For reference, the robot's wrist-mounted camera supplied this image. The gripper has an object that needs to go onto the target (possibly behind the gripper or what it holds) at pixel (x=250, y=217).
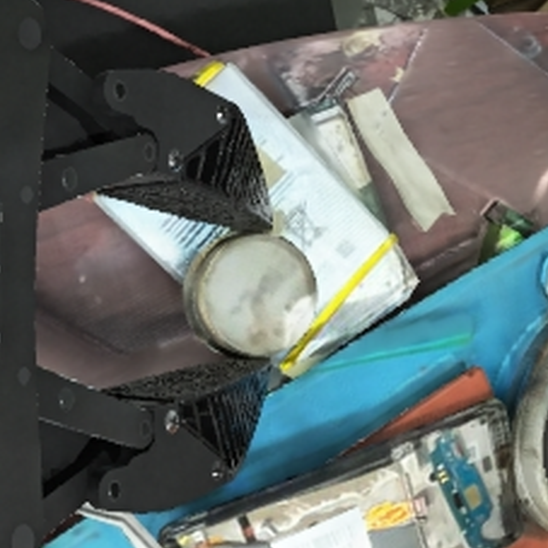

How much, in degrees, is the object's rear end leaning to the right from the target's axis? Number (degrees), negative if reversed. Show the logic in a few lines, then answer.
Leading end at (243, 295)
20 mm back along its center line: (261, 294)
If it were straight, that would be at (253, 304)
The difference has a component of 8.6 px to the right
At about 3.16 px/mm, that's 8.6 / 3.16 = 2.7 mm
Its rear end leans asin(2.7 / 20) = 8° that way, so its leading end points to the left
Final answer: 8
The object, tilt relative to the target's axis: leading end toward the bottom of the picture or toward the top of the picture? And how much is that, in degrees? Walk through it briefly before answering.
Leading end at (243, 295)
20 mm back along its center line: (261, 294)
If it were straight, that would be at (253, 304)
The difference has a component of 9.0 px toward the top of the picture
At about 3.22 px/mm, that's 9.0 / 3.22 = 2.8 mm
Its rear end leans asin(2.8 / 20) = 8° that way, so its leading end points toward the bottom of the picture
Final answer: 8° down
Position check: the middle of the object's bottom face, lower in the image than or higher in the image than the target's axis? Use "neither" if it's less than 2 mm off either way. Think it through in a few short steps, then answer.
Leading end at (243, 295), target at (250, 217)
Gap along the axis ≈ 12.2 mm
Pushed straight on, it lands at (237, 289)
Its miss has a component of 70.3 px toward the bottom of the picture
Scale that way ≈ 2.82 px/mm
Offset = 70.3 / 2.82 = 24.9 mm
Final answer: Lower
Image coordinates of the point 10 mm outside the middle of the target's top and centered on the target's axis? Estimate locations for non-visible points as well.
(255, 218)
